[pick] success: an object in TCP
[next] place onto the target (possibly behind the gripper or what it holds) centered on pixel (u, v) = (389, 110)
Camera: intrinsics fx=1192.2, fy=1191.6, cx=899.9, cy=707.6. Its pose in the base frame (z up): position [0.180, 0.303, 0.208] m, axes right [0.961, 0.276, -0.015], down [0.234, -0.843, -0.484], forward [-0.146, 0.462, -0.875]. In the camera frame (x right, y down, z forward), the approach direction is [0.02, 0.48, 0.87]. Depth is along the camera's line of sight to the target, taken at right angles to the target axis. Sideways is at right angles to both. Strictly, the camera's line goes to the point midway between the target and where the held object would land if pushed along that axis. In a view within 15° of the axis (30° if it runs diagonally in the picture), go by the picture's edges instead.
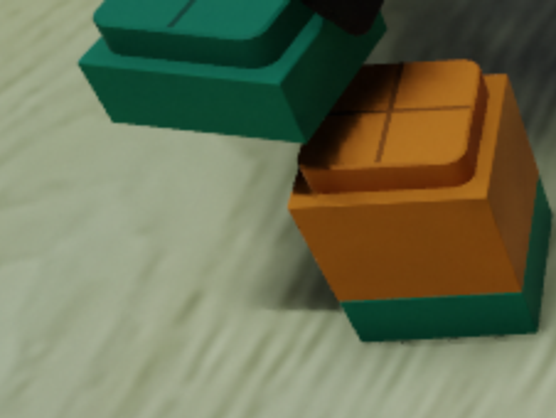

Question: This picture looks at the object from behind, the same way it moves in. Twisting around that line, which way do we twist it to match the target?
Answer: Counterclockwise.

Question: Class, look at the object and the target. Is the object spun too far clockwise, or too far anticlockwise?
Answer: clockwise

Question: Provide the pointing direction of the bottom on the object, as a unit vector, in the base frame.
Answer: [-0.01, -0.05, -1.00]

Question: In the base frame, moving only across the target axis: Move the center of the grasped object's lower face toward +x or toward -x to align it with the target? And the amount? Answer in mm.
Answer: +x, 19.7 mm

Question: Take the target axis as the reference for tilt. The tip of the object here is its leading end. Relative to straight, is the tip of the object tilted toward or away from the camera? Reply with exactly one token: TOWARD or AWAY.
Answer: TOWARD

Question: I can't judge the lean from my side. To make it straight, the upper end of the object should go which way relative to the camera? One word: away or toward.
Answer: toward

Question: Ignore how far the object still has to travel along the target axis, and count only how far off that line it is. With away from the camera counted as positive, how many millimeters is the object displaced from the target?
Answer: 11.1 mm

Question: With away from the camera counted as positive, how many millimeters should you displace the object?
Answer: -11.1 mm

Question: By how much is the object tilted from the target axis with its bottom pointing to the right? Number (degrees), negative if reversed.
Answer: -2.1

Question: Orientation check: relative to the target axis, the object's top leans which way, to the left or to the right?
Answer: right

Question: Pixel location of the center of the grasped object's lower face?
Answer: (254, 74)

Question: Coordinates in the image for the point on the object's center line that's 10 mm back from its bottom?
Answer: (224, 10)

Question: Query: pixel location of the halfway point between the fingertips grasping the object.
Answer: (231, 10)

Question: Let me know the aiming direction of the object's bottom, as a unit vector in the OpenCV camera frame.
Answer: [0.00, 0.52, 0.85]

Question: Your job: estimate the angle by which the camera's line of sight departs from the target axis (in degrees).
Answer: 58.5 deg

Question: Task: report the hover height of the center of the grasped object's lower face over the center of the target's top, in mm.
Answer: 5.1 mm

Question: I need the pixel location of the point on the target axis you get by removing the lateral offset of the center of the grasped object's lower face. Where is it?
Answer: (377, 80)

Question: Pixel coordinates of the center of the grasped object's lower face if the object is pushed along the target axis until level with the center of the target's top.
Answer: (270, 104)

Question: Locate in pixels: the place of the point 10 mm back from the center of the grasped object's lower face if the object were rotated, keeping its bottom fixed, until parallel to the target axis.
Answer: (222, 11)
